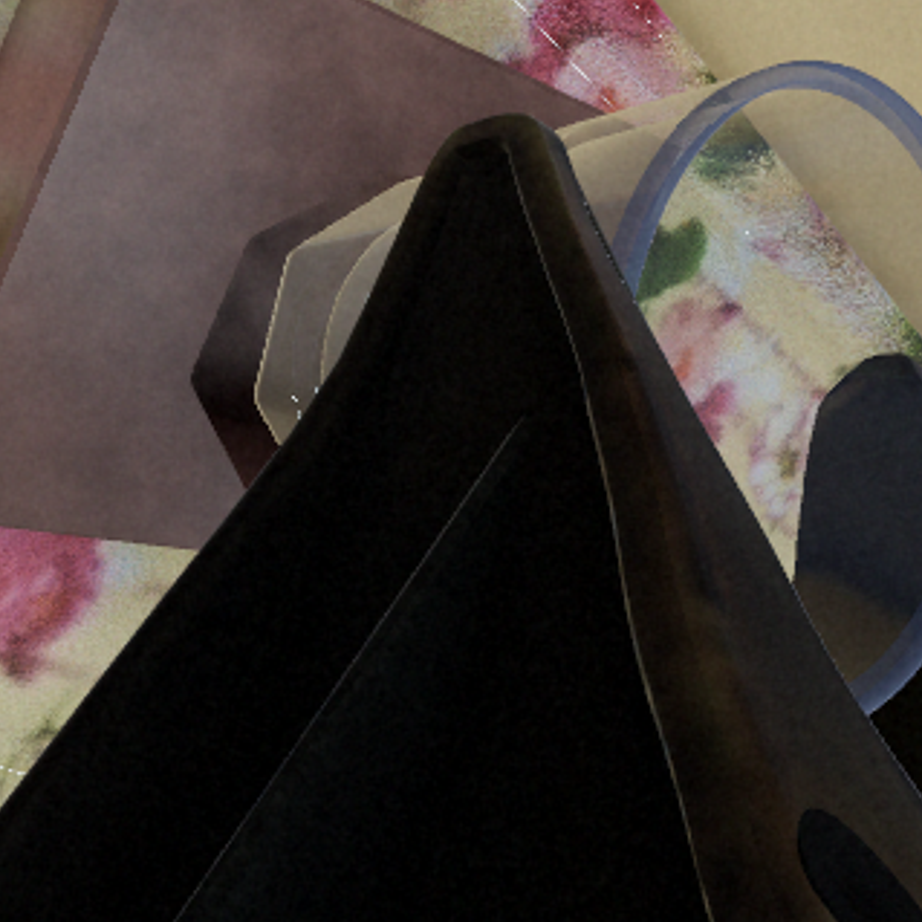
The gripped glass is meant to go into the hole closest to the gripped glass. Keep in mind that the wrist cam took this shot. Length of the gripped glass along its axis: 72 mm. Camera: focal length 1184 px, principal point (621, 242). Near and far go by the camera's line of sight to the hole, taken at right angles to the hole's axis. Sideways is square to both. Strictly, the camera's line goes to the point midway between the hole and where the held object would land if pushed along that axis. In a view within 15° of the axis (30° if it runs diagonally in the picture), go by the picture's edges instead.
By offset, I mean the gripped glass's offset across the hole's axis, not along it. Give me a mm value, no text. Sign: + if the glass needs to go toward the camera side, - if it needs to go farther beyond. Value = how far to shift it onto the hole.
-5.2
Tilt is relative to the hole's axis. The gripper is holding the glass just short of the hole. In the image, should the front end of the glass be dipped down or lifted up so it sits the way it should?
up
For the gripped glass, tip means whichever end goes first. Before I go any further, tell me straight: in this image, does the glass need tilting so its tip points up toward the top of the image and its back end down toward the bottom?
Yes
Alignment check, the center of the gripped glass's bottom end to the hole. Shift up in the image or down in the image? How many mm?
Down, 1.8 mm
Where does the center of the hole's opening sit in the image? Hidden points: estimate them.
(381, 350)
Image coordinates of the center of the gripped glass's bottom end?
(411, 361)
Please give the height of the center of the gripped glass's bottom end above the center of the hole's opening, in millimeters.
15.3 mm
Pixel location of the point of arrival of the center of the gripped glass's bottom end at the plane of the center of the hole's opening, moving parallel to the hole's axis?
(369, 321)
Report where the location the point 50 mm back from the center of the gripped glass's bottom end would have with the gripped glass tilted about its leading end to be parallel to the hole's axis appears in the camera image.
(604, 544)
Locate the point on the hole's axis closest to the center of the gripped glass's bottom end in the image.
(423, 392)
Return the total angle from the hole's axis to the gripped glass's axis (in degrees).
22 degrees
